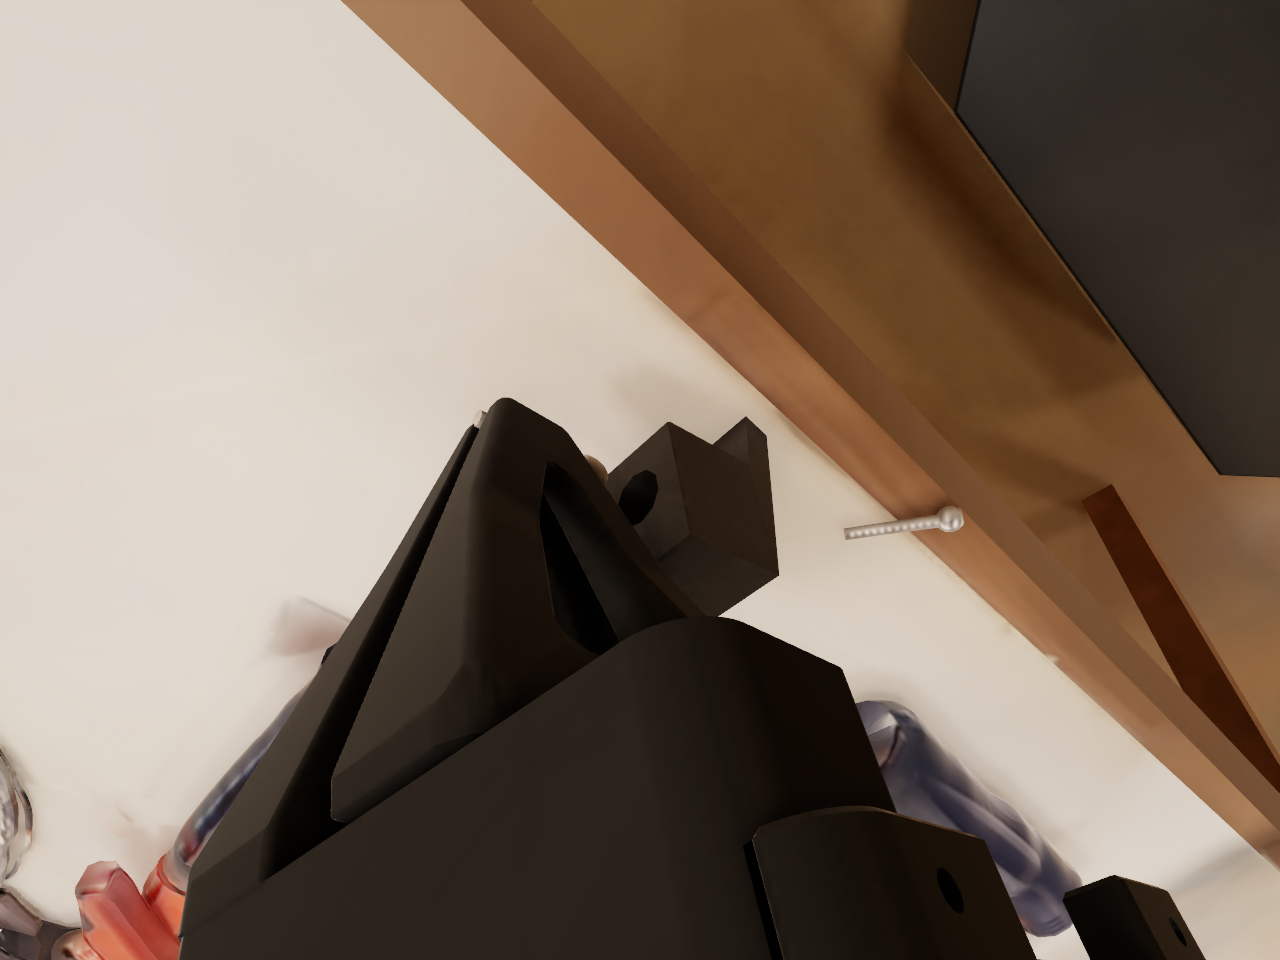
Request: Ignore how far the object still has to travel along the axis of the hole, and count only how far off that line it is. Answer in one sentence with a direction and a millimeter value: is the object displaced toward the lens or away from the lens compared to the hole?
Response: It is displaced 2.9 mm away from the lens.
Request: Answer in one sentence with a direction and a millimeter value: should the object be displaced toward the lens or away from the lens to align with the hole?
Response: It should be displaced 2.9 mm toward the lens.
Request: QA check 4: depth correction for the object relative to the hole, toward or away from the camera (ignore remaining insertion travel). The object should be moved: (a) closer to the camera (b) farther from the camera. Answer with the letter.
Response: a
